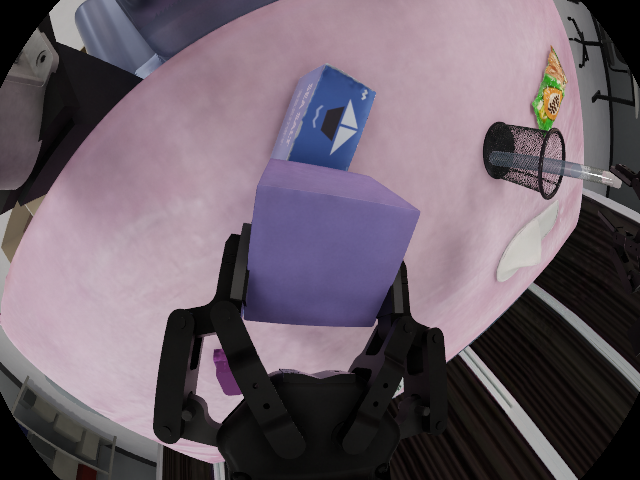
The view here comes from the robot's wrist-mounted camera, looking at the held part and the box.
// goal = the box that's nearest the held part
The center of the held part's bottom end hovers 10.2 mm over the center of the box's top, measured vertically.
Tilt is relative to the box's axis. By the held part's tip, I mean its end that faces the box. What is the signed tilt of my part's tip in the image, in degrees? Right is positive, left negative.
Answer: 8°
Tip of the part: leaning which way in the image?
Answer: Right
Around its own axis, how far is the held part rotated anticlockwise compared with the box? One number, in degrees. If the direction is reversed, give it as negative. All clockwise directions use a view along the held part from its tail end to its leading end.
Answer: 7
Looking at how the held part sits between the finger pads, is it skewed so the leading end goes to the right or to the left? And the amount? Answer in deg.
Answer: 0 degrees
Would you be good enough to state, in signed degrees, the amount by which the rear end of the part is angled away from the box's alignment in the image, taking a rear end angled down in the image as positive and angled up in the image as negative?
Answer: +2°
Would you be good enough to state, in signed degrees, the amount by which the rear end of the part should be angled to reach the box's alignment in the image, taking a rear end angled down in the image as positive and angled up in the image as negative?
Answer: -2°
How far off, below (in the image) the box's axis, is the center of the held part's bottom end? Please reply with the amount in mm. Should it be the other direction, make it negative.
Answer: 2
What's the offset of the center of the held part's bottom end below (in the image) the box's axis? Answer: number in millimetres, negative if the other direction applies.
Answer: 2
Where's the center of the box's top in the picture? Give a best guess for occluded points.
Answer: (302, 208)
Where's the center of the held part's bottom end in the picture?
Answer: (310, 214)
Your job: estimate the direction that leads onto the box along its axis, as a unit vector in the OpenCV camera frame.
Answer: [-0.27, -0.40, 0.87]
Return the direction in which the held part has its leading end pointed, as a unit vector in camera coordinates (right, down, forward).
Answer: [-0.13, -0.45, 0.88]
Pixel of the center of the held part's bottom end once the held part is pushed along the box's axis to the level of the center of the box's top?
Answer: (307, 210)
